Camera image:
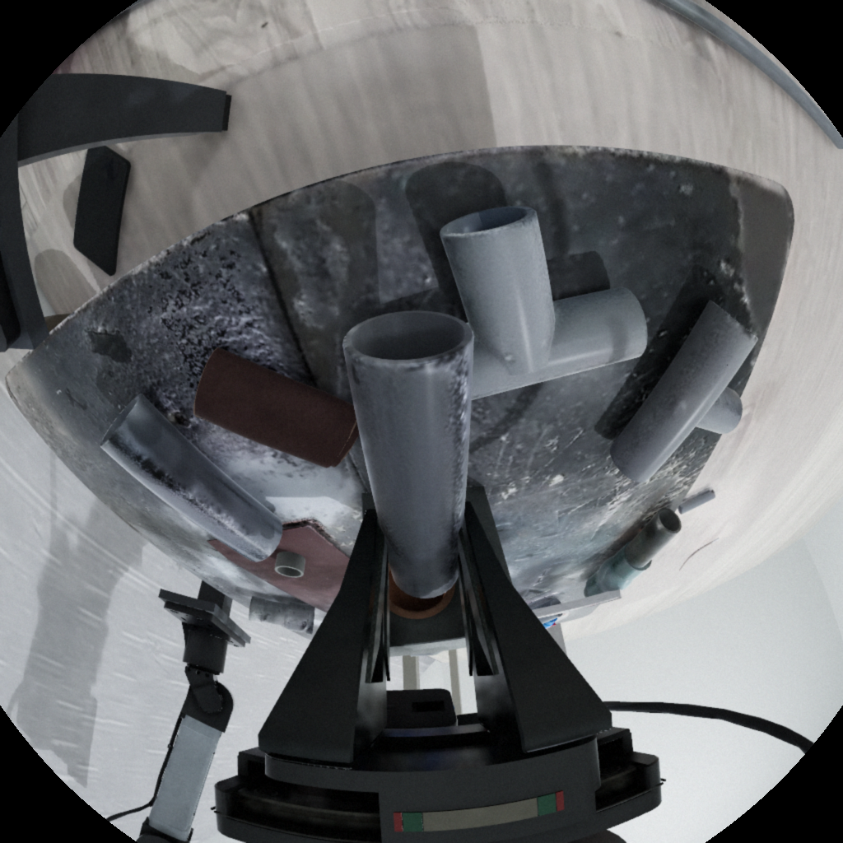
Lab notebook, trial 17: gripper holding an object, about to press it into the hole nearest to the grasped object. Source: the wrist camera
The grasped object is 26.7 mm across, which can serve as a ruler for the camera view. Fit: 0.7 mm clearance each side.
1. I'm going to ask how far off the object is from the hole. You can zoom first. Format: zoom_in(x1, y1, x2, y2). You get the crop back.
zoom_in(280, 390, 570, 680)
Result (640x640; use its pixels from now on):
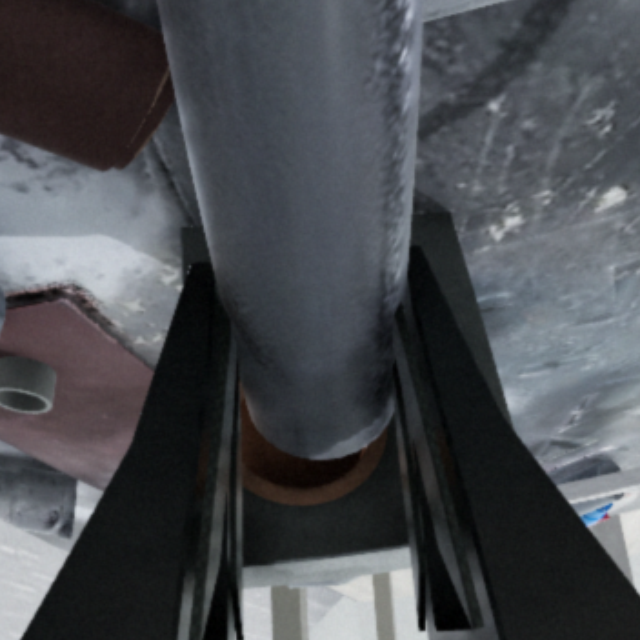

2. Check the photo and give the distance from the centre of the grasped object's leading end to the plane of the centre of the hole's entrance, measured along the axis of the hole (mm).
15 mm

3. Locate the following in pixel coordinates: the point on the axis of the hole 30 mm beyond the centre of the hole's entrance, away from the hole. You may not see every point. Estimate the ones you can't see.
(314, 357)

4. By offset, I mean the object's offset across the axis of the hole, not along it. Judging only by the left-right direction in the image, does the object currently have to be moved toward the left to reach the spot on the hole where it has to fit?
Yes

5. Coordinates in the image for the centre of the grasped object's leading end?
(321, 393)

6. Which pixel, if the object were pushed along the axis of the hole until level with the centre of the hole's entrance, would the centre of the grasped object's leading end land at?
(313, 422)

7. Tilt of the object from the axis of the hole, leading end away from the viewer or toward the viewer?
Toward

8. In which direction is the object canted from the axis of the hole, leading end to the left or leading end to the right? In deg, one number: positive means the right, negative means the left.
+9

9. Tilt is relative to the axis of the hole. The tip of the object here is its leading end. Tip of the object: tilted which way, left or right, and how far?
9° to the right

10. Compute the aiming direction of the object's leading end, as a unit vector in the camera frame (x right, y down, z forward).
[0.04, 0.78, 0.62]

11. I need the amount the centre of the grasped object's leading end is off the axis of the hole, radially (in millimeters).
3 mm
